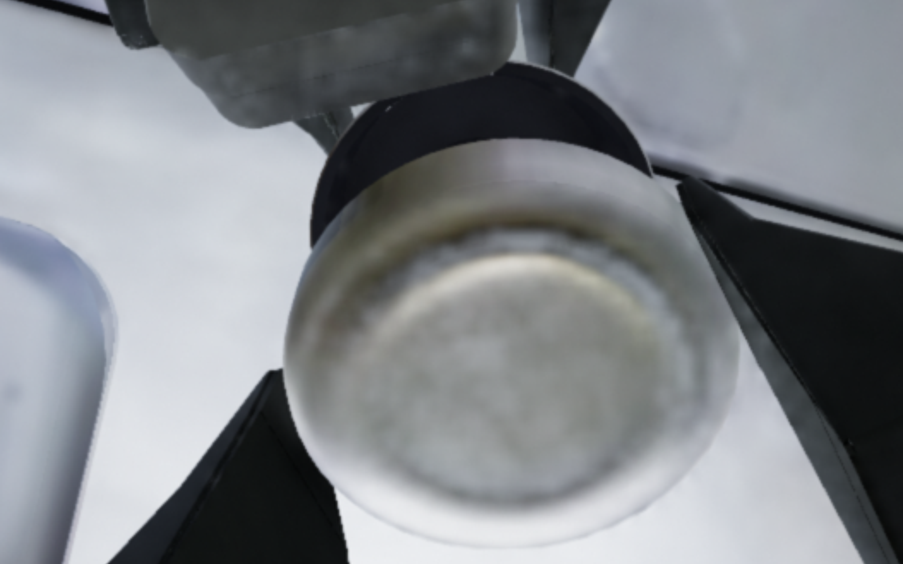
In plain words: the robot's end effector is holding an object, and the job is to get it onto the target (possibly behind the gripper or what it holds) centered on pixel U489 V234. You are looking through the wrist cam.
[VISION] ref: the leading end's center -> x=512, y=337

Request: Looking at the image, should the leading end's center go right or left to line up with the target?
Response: Right

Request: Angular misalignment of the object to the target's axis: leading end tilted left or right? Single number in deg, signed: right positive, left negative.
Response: 7

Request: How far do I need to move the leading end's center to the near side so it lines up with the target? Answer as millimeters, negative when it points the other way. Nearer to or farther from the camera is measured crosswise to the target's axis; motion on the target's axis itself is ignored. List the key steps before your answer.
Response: Leading end at x=512, y=337, target at x=489, y=234
Gap along the axis ≈ 32.0 mm
Pushed straight on, it lands at x=489, y=263
Its miss has a component of 27.3 px to the far side
Scale that way ≈ 5.3 px/mm
Offset = 27.3 / 5.3 = 5.2 mm
=> 5.2

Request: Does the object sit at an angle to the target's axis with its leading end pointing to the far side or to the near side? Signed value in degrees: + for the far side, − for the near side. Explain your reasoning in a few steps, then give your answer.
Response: If it were straight, the object would be seen about 25° from end-on
It's seen about 34° from end-on
Its back end leans 34 - 25 = 9° to the far side, so its leading end points to the near side
=> -9

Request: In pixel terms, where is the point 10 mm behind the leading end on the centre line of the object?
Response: x=516, y=377

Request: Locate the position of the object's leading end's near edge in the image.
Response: x=445, y=148

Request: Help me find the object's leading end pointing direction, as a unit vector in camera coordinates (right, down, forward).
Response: [-0.09, -0.47, 0.88]
